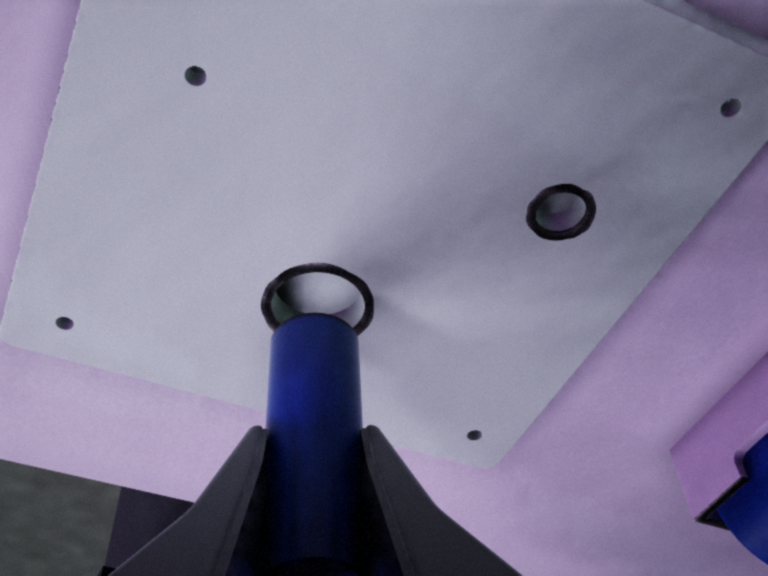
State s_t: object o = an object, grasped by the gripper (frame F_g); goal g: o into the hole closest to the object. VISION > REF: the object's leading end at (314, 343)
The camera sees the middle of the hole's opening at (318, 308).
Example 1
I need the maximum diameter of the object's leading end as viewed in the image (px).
88
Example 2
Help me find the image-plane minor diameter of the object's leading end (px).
63
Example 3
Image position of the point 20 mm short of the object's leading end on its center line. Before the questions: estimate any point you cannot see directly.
(314, 428)
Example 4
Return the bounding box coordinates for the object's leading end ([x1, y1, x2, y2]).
[270, 310, 358, 374]
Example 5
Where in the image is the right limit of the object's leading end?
(358, 343)
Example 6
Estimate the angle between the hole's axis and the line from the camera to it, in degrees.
42
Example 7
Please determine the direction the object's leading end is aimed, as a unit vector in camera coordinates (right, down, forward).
[-0.05, -0.65, 0.76]
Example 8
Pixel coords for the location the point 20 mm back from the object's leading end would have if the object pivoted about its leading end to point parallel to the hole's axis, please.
(312, 428)
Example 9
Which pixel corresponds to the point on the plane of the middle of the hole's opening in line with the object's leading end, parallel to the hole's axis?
(315, 296)
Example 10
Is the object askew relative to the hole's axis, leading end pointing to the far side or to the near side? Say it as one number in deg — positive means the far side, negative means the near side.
0
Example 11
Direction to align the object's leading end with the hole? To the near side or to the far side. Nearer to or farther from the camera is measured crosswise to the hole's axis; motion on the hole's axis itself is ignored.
Far side
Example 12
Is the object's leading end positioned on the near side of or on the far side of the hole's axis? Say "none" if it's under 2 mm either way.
Near side
